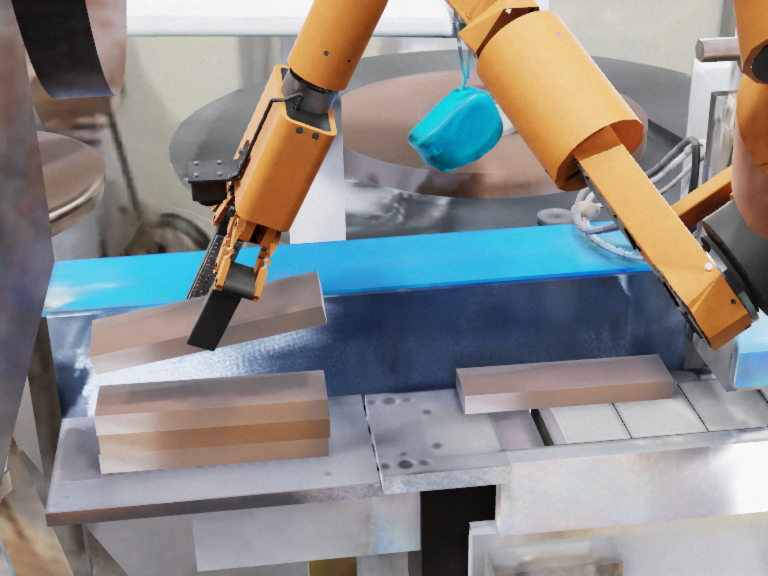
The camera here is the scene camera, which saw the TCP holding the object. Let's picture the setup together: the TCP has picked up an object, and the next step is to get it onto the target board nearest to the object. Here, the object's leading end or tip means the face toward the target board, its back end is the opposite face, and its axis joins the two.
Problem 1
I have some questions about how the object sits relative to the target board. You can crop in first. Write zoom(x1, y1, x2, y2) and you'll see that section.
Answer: zoom(30, 100, 460, 530)
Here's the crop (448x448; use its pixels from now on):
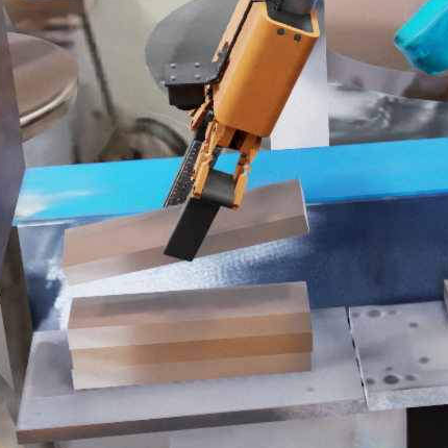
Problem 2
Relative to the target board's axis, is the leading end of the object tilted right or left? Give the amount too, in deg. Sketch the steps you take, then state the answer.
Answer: Leading end at (188, 240)
10 mm back along its center line: (185, 229)
If it were straight, that would be at (187, 228)
The difference has a component of 2.6 px left
At about 1.4 px/mm, that's 2.6 / 1.4 = 1.9 mm
Its back end leans asin(1.9 / 10) = 11° that way, so its leading end points right
Final answer: 11° right
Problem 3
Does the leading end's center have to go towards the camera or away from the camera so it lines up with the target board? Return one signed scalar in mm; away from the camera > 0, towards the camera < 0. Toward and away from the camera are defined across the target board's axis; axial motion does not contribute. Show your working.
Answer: Leading end at (188, 240), target board at (189, 304)
Gap along the axis ≈ 51.5 mm
Pushed straight on, it lands at (194, 301)
Its miss has a component of 2.4 px away from the camera
Scale that way ≈ 0.69 px/mm
Offset = 2.4 / 0.69 = 3.5 mm
Final answer: -3.5
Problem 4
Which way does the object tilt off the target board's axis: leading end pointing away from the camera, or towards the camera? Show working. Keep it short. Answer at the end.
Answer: If it were straight, the object would be seen about 62° from end-on
It's seen about 54° from end-on
Its back end leans 62 - 54 = 8° towards the camera, so its leading end points away from the camera
Final answer: Away
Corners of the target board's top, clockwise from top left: (71, 297), (306, 280), (310, 312), (66, 329)
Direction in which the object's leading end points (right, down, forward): [0.17, 0.79, 0.59]
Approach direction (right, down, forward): [0.02, 0.90, 0.44]
